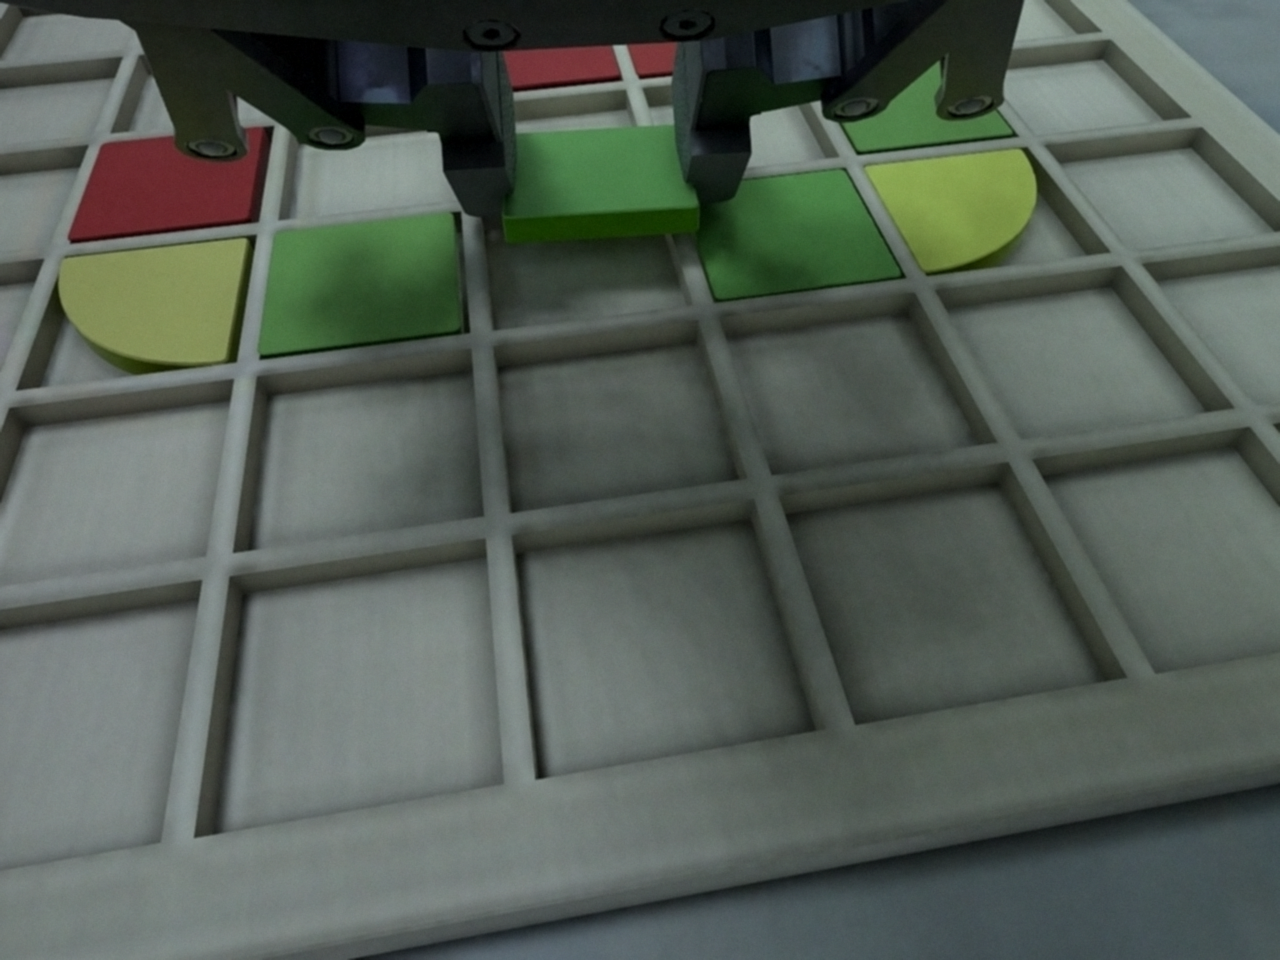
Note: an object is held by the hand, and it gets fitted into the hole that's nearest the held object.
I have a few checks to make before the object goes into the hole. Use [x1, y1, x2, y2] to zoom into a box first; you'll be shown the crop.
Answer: [440, 30, 810, 400]
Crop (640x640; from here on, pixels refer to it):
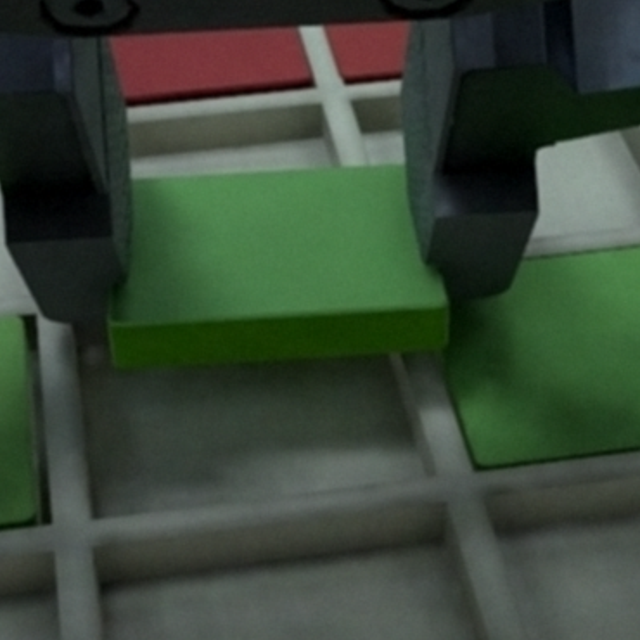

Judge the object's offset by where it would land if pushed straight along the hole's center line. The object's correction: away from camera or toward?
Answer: Toward the camera.

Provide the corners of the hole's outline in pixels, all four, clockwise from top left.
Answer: (67,309), (377,274), (439,477), (87,521)

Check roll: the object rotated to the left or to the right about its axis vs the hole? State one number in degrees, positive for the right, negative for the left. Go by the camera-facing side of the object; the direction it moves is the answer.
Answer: -5

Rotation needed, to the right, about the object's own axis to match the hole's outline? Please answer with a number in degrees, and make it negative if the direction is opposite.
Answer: +5

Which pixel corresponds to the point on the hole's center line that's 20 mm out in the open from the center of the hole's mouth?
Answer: (223,156)

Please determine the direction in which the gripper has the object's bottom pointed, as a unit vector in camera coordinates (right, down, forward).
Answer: [0.03, 0.71, 0.70]

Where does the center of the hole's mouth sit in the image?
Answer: (243,388)

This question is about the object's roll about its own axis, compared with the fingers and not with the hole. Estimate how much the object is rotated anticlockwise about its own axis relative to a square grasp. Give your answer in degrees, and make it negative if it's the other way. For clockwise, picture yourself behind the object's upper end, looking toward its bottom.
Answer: 0

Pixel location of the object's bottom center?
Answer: (275,280)

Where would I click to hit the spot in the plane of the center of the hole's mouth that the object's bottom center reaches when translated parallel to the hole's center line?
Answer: (277,316)

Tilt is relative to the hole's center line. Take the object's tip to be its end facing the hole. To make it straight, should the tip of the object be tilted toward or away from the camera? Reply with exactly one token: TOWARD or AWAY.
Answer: AWAY

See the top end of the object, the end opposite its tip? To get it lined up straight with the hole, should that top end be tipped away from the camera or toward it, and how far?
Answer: Toward the camera, 7 degrees.
